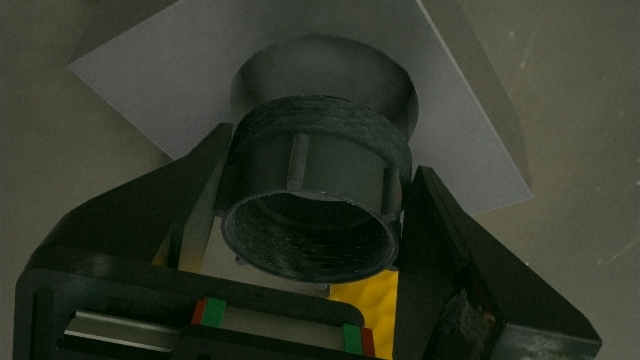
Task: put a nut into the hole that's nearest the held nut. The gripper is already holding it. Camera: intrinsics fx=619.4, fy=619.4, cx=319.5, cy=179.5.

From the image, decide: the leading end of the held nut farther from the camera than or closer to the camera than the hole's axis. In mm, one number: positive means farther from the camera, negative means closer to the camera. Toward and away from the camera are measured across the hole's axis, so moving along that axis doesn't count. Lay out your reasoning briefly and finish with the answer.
Leading end at (321, 155), hole at (323, 112)
Gap along the axis ≈ 14.2 mm
Pushed straight in, it lands at (324, 124)
Its miss has a component of 11.8 px farther from the camera
Scale that way ≈ 2.19 px/mm
Offset = 11.8 / 2.19 = 5.4 mm
Final answer: 5.4
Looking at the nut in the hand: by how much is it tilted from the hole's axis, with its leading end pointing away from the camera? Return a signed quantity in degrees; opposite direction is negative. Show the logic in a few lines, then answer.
If it were straight, the nut would be seen about 48° from end-on
It's seen about 51° from end-on
Its rear end leans 51 - 48 = 3° farther from the camera, so its leading end points closer to the camera
Final answer: -3
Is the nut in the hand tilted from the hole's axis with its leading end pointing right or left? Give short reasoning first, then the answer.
Leading end at (321, 155)
30 mm back along its center line: (309, 236)
If it were straight, that would be at (313, 233)
The difference has a component of 3.6 px left
At about 3.5 px/mm, that's 3.6 / 3.5 = 1.0 mm
Its rear end leans asin(1.0 / 30) = 2° that way, so its leading end points right
Final answer: right
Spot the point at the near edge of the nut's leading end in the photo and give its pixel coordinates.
(327, 93)
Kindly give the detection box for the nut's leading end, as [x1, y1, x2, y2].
[233, 93, 409, 206]
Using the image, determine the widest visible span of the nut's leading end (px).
179
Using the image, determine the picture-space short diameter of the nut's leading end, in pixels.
111
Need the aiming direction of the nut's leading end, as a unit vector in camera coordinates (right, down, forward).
[0.12, -0.80, 0.59]
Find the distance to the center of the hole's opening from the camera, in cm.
20.2 cm
